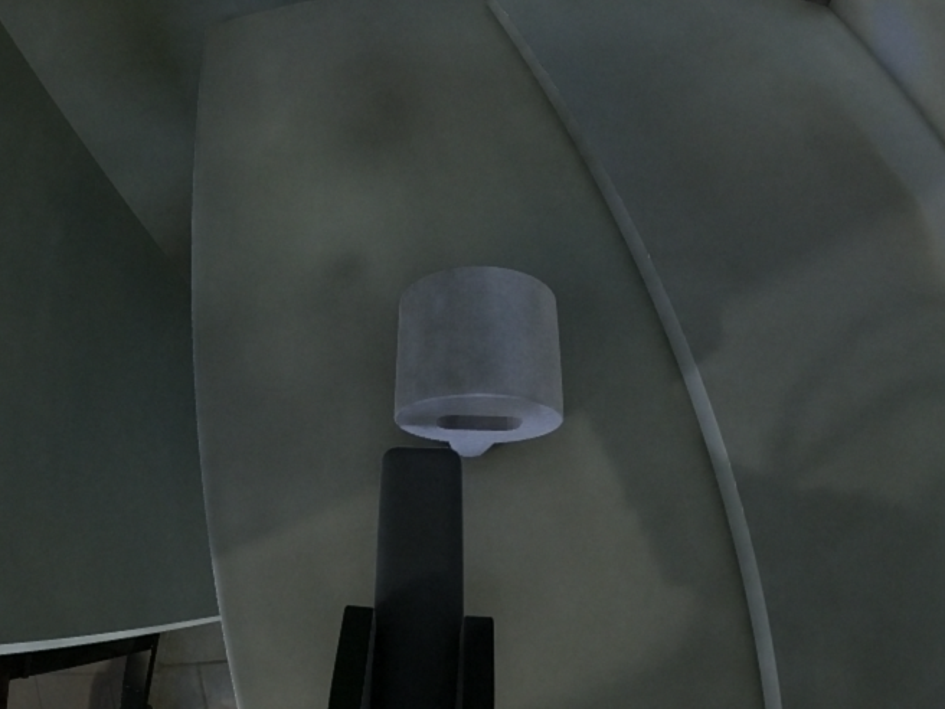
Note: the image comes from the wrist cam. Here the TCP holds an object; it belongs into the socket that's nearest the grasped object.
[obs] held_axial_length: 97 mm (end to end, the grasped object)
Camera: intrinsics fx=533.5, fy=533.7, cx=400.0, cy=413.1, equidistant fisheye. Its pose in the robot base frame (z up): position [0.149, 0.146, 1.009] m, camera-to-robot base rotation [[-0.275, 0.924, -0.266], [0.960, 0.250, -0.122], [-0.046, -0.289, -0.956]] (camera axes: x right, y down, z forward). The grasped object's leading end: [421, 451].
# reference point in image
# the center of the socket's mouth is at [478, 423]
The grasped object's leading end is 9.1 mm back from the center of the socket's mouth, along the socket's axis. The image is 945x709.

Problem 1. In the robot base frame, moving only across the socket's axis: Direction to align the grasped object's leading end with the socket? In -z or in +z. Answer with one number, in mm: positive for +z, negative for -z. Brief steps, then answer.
Move right ≈ 17.1 mm, along [-0.23, 0.97, 0.04]
Move away from the camera ≈ 0.8 mm, along [-0.01, 0.04, -1.00]
z: 17.1 × 0.04 + 0.8 × -1.0 = -0.1 mm
Answer: -0.1
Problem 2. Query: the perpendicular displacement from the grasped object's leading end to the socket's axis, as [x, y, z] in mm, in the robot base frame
[-4.0, 16.7, -0.1]
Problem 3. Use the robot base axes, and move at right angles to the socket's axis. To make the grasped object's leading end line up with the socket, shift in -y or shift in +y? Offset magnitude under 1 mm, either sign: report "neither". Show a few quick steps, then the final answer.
Move right ≈ 17.1 mm, along [-0.23, 0.97, 0.04]
Move away from the camera ≈ 0.8 mm, along [-0.01, 0.04, -1.00]
y: 17.1 × 0.97 + 0.8 × 0.04 = 16.6 mm
Answer: +y
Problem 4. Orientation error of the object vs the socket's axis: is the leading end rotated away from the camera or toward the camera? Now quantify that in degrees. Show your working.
If it were straight, the object would be seen about 77° from end-on
It's seen about 65° from end-on
Its tail end leans 77 - 65 = 12° toward the camera, so its leading end points away from the camera
Answer: Away, 12°
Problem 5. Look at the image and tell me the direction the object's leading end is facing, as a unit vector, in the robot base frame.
[-0.94, -0.25, -0.21]
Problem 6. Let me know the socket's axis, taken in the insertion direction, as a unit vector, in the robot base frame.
[-0.97, -0.23, 0.00]
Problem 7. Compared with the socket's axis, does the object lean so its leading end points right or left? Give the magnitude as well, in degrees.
Left, 2°
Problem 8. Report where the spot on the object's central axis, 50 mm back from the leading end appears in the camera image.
[418, 619]
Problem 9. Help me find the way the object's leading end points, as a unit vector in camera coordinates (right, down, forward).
[0.03, -0.87, 0.49]
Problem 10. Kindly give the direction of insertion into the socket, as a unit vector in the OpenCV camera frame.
[0.04, -0.96, 0.29]
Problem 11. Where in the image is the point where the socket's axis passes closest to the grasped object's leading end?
[478, 452]
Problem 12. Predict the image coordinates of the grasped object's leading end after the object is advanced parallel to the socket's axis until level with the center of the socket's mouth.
[422, 421]
